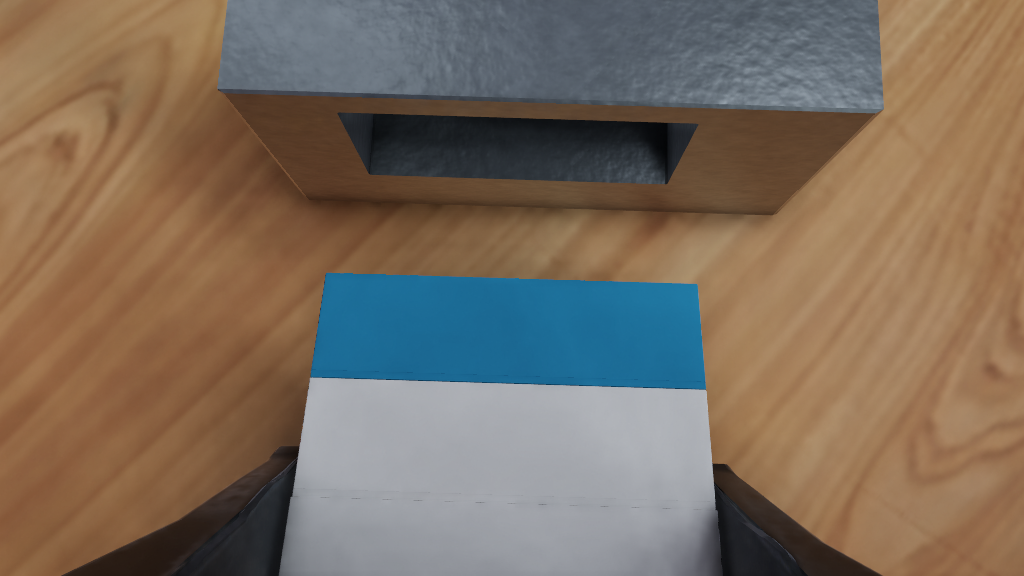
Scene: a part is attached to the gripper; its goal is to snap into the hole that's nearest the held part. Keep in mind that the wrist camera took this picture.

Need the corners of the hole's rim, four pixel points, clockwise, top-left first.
[336, 112], [699, 123], [667, 184], [369, 174]
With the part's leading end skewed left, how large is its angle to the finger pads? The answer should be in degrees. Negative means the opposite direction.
0
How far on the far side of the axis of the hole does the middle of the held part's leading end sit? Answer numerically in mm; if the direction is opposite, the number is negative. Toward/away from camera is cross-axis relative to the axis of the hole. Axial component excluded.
-4.2
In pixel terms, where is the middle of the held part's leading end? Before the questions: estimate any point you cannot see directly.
[510, 318]
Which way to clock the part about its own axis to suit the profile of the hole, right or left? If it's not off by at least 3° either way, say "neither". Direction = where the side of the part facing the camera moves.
neither
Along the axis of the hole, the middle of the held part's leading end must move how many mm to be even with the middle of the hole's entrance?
34.6 mm
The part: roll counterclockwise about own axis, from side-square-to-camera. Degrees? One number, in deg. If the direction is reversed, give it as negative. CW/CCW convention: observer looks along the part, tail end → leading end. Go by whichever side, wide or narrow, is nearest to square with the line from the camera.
1
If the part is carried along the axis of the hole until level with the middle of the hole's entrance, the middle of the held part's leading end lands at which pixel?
[517, 144]
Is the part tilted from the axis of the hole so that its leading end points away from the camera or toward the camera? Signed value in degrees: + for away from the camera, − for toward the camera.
16
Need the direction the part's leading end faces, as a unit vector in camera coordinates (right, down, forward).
[0.03, -0.89, 0.46]
